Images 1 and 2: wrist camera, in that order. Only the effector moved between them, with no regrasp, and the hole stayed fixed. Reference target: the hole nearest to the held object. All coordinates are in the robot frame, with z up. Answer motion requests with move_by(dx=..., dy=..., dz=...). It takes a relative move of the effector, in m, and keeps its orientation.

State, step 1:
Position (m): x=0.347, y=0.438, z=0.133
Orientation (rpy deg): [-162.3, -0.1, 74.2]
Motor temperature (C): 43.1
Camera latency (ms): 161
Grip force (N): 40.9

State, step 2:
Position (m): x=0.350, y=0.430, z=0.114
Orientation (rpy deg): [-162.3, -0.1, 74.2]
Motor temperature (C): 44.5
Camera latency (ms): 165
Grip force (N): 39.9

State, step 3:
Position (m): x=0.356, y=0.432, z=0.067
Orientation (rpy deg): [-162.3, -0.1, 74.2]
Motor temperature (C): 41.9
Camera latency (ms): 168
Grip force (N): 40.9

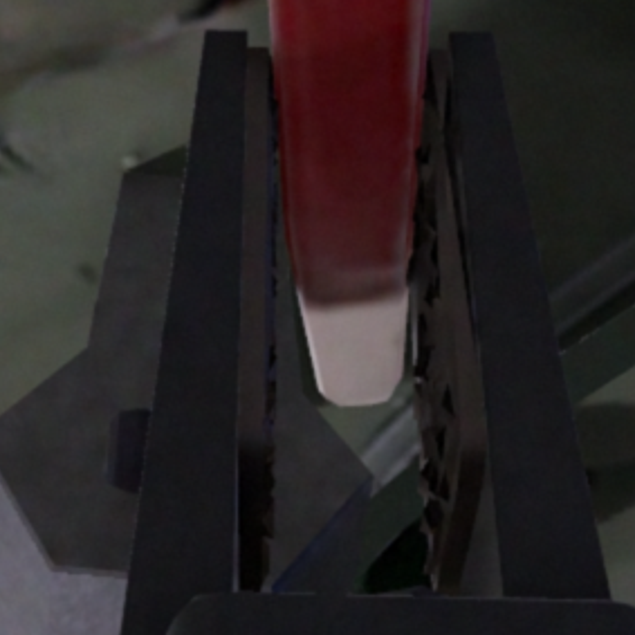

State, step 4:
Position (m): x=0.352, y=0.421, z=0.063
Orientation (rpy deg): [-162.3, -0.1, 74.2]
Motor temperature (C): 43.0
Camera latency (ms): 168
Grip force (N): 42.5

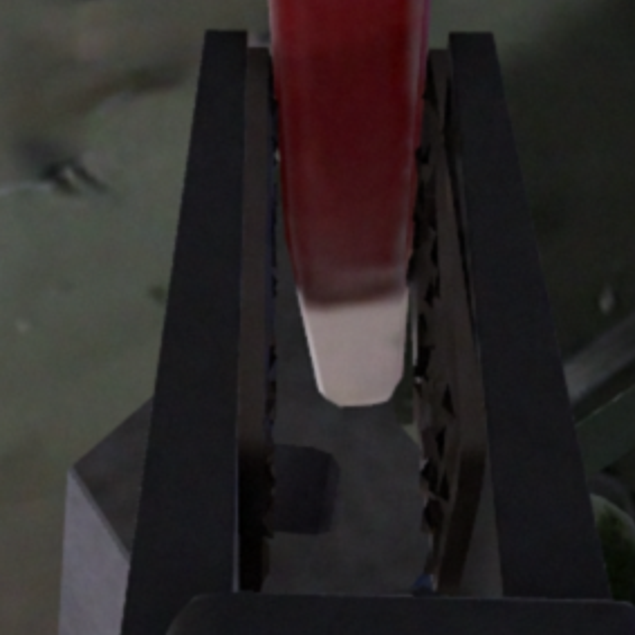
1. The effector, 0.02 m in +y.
move_by(dx=0.000, dy=0.020, dz=0.000)
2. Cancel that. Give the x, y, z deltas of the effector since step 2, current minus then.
x=0.002, y=-0.009, z=-0.051
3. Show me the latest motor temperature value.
43.0 C
